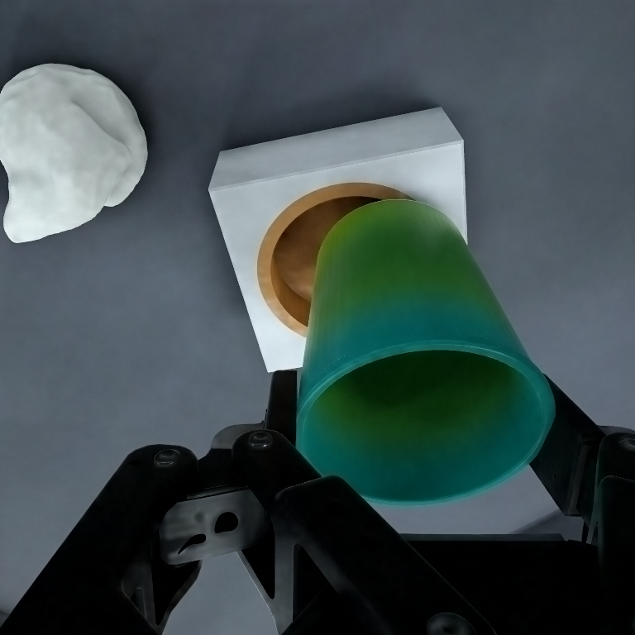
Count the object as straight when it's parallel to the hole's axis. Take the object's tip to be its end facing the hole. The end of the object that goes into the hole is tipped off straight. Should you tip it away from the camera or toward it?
away

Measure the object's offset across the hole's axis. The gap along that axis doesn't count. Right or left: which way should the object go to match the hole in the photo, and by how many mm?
Left, 14.0 mm

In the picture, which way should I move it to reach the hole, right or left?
left

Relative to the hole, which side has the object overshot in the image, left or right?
Right

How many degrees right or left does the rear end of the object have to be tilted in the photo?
2° right.

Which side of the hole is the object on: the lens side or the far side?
the lens side

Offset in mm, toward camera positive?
3.1 mm
